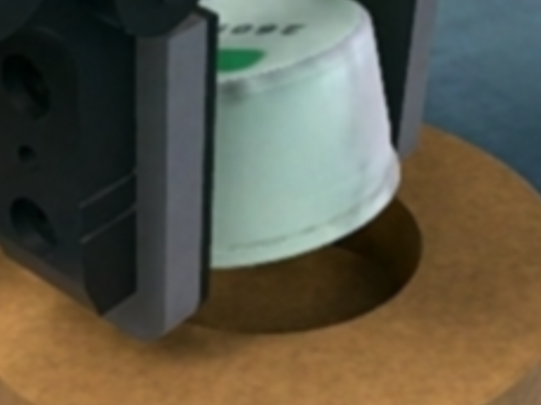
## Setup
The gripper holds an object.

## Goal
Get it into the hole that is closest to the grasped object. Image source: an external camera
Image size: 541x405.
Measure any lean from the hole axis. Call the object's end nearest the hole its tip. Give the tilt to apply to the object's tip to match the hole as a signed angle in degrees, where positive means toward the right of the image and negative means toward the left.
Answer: -9°
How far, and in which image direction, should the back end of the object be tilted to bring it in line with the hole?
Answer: 9° to the right
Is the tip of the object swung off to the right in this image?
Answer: Yes.
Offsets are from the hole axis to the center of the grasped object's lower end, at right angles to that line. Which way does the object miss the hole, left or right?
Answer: left
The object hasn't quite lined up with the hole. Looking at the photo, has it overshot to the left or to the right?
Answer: It has overshot to the left.
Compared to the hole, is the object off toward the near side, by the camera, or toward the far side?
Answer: Toward the near side, 1.6 mm.
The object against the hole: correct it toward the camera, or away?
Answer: away
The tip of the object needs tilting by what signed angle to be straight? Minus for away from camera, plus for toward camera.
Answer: -6°
